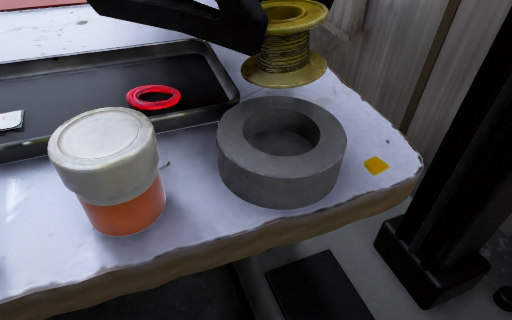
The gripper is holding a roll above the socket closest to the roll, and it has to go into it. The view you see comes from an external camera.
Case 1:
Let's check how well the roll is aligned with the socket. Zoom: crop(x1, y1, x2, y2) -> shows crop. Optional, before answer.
crop(160, 0, 380, 220)
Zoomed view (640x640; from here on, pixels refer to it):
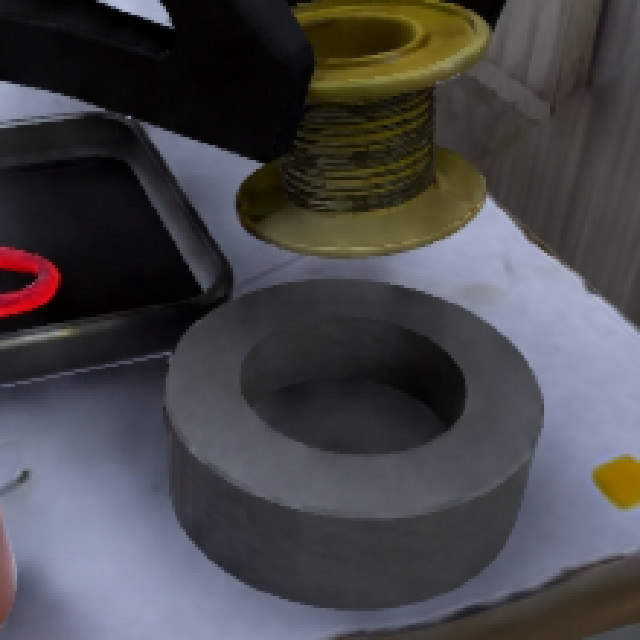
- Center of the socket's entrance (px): x=353, y=379
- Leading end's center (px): x=359, y=199
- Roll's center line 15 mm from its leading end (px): x=353, y=81
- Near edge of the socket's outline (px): x=346, y=455
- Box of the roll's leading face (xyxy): [235, 148, 486, 260]
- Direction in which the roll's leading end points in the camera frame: [0.10, 0.76, 0.64]
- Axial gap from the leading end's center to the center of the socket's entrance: 27.1 mm
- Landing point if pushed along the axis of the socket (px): x=342, y=369
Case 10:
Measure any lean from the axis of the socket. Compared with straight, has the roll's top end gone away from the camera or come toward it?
Away
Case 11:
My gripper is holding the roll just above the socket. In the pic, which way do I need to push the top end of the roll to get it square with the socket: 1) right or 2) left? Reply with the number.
1
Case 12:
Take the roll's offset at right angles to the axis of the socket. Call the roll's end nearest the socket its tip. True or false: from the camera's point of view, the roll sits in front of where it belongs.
False
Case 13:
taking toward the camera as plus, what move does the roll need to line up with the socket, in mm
+2.3 mm
